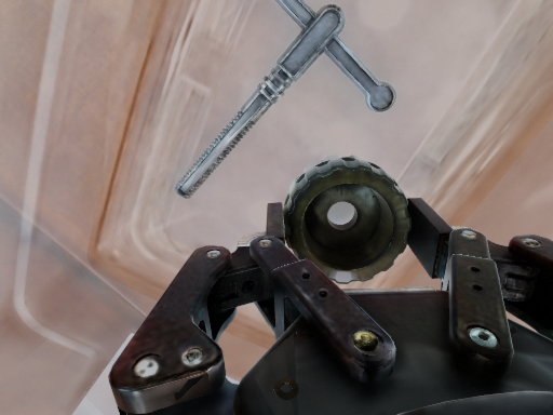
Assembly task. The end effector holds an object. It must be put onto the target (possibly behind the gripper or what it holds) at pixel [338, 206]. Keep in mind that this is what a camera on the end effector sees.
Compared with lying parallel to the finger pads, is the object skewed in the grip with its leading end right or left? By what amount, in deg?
Right, 4°
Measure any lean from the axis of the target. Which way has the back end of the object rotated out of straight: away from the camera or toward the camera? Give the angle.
Toward the camera, 7°
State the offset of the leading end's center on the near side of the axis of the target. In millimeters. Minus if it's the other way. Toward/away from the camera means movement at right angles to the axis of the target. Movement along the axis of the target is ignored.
0.1
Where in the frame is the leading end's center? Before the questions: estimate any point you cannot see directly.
(340, 210)
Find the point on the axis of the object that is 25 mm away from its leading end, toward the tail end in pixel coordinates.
(346, 225)
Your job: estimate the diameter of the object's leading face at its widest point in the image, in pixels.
114 px
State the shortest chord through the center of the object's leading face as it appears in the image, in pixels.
108 px
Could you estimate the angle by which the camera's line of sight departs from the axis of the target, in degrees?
23°
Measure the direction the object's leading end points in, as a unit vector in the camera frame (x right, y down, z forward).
[0.07, -0.26, 0.96]
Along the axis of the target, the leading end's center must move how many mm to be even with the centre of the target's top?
6.6 mm
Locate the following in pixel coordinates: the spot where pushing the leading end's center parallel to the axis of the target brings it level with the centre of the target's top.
(338, 206)
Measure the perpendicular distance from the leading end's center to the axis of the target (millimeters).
0.3 mm
